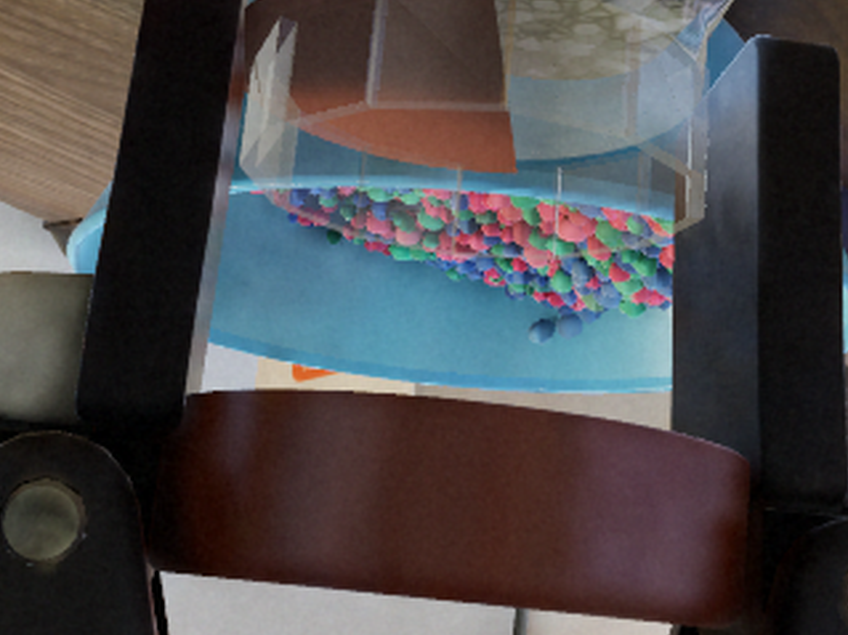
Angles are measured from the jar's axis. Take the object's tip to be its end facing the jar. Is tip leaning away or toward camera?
toward
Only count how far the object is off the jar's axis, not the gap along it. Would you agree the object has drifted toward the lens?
Yes
